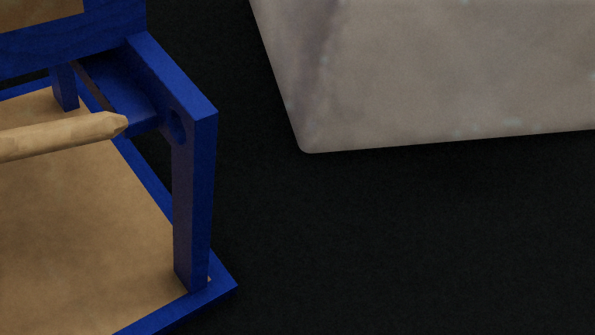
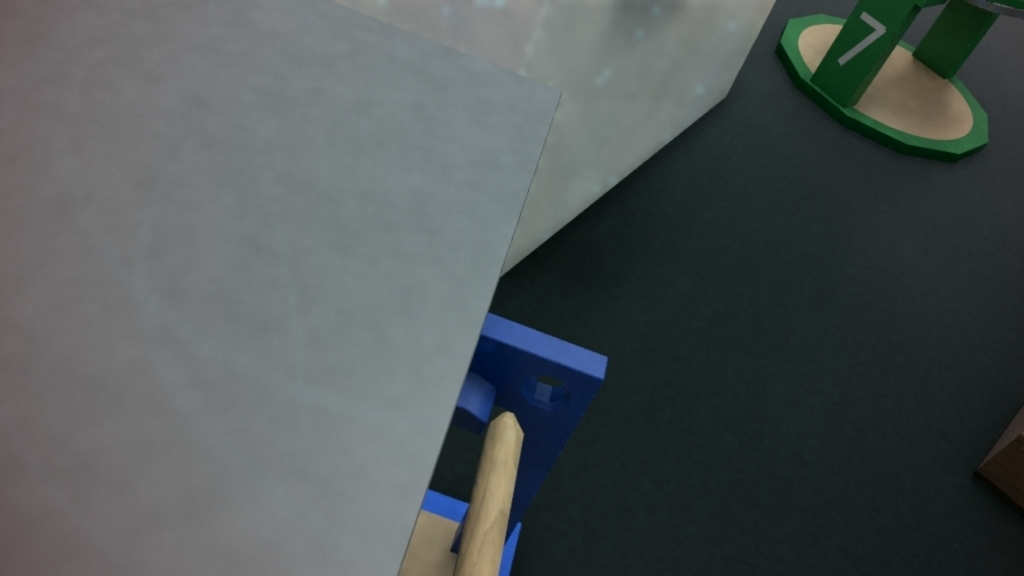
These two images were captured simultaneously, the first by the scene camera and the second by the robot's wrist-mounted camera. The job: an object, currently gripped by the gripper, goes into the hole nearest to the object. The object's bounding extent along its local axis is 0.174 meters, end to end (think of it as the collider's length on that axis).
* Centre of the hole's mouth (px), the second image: [546, 392]
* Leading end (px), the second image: [508, 417]
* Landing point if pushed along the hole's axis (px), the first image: [163, 107]
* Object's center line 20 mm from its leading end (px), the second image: [496, 476]
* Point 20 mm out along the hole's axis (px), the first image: [112, 150]
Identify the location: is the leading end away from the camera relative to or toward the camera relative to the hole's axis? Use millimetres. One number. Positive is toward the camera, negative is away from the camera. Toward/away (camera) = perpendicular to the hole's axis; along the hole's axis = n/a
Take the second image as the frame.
2.3
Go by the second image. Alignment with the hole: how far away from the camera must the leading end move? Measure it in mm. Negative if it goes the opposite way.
2.3
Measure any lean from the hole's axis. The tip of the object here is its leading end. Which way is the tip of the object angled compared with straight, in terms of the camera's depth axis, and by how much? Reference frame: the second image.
Away from the camera, 12.3°
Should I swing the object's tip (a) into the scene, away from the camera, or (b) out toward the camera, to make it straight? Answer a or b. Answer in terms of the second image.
b
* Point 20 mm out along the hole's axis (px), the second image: [530, 457]
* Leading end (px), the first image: [126, 121]
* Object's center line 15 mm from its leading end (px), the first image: [76, 131]
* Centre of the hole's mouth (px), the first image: [175, 125]
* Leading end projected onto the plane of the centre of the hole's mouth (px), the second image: [518, 378]
